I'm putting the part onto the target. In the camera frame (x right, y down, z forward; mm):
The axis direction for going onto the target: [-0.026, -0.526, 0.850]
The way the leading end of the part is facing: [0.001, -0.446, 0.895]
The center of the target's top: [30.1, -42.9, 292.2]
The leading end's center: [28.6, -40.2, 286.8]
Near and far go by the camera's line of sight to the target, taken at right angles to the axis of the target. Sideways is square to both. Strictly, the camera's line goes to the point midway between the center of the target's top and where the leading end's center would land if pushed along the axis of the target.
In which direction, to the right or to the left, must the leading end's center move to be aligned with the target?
right

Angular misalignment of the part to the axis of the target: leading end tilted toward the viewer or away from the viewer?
away

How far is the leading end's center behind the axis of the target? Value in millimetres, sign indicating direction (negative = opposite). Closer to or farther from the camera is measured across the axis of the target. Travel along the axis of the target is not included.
-1
